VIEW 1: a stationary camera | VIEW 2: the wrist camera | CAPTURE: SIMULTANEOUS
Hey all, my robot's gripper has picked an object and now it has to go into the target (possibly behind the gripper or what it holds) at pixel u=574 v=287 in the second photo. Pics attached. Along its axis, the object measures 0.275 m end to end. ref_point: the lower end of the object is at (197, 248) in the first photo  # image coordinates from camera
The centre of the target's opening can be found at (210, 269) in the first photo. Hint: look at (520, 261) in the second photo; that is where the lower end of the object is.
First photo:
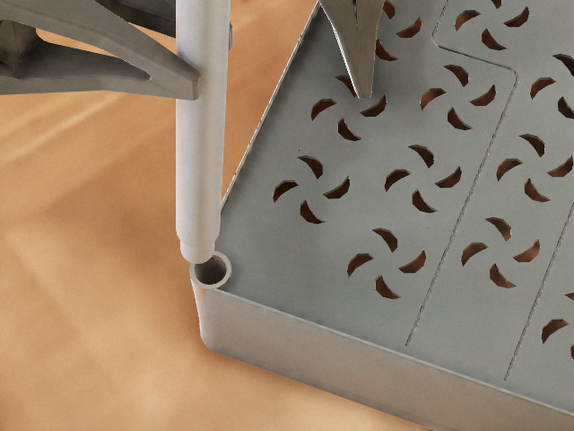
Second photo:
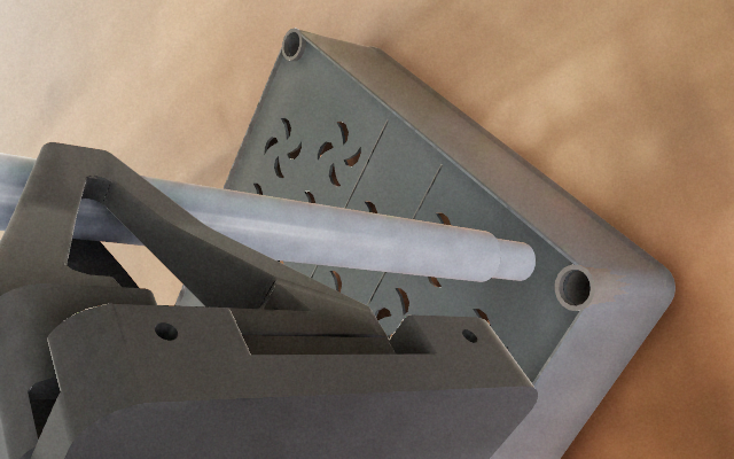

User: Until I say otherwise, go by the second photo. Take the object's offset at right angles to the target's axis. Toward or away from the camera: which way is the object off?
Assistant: Toward the camera

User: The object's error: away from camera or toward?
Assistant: Toward the camera.

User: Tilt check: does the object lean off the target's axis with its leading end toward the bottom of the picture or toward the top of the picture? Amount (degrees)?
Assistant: Down, 4 deg

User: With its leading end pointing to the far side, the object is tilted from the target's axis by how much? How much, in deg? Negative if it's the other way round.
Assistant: -6

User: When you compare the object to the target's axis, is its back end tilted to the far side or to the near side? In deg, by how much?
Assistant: Far side, 6 deg
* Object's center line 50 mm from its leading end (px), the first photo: (198, 190)
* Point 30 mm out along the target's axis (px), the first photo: (202, 234)
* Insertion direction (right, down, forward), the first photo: [0.07, 0.46, 0.88]
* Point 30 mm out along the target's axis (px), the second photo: (525, 288)
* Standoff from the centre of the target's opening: 37 mm
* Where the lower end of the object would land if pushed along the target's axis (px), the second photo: (581, 263)
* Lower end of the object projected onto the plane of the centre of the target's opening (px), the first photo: (207, 291)
